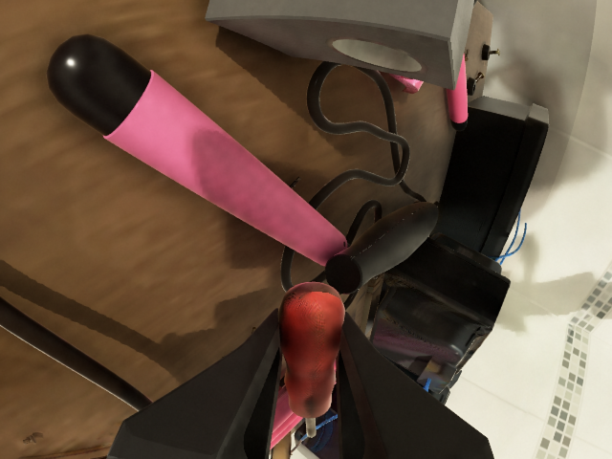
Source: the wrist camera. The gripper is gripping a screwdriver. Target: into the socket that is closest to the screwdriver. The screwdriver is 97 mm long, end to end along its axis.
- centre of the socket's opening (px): [377, 56]
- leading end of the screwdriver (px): [311, 291]
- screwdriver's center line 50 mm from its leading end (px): [311, 387]
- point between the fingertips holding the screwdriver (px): [310, 321]
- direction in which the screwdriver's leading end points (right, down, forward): [-0.01, -0.91, -0.41]
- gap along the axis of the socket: 70.6 mm
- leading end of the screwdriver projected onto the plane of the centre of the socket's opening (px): [376, 55]

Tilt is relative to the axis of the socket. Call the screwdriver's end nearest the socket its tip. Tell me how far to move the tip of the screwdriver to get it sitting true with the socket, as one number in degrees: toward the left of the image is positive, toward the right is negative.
-13°

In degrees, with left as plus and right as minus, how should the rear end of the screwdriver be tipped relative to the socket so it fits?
+13°

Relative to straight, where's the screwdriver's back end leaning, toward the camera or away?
It's leaning away from the camera.

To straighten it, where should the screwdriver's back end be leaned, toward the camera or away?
It should be leaned toward the camera.

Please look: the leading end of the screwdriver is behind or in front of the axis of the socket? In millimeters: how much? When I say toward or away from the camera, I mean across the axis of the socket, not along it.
in front, 0.2 mm
